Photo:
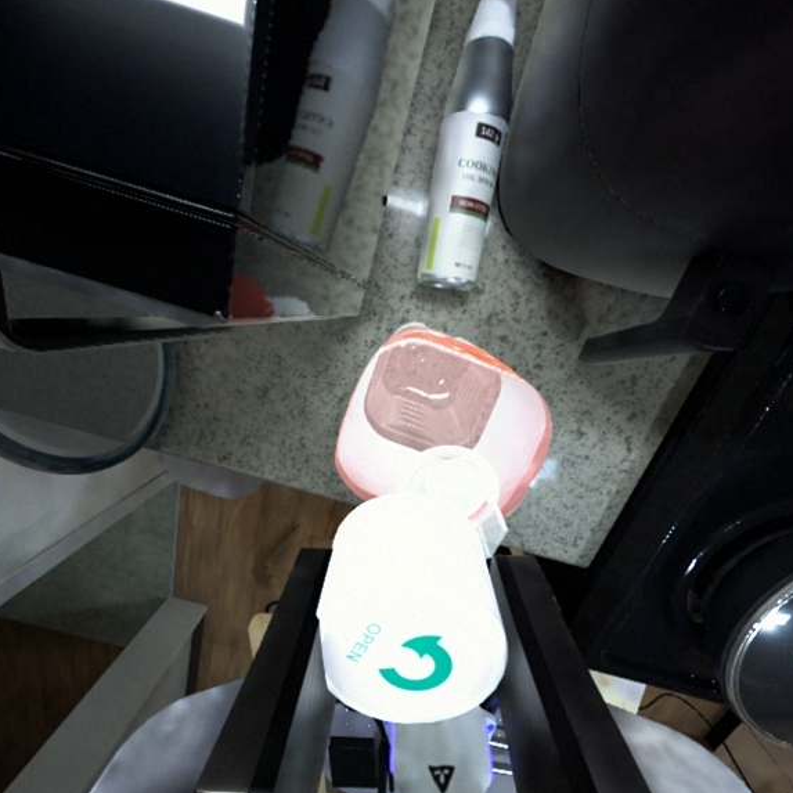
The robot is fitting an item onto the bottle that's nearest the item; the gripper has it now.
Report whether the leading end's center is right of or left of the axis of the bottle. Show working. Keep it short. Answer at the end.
Leading end at [406, 556], bottle at [460, 529]
Gap along the axis ≈ 20.4 mm
Pushed straight on, it lands at [408, 505]
Its miss has a component of 49.1 px left
Scale that way ≈ 3.78 px/mm
Offset = 49.1 / 3.78 = 13.0 mm
Answer: left
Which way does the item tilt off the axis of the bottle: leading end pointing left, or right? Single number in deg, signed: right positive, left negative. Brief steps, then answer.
Leading end at [406, 556]
20 mm back along its center line: [405, 642]
If it were straight, that would be at [404, 641]
The difference has a component of 0.5 px right
At about 6.43 px/mm, that's 0.5 / 6.43 = 0.1 mm
Its rear end leans asin(0.1 / 20) = 0° that way
Answer: 0
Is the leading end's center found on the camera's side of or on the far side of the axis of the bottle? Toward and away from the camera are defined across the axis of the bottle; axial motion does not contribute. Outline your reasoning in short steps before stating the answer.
Leading end at [406, 556], bottle at [460, 529]
Gap along the axis ≈ 20.4 mm
Pushed straight on, it lands at [408, 505]
Its miss has a component of 27.9 px towards the camera
Scale that way ≈ 3.26 px/mm
Offset = 27.9 / 3.26 = 8.6 mm
Answer: camera's side
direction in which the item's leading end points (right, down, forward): [0.06, -0.33, 0.94]
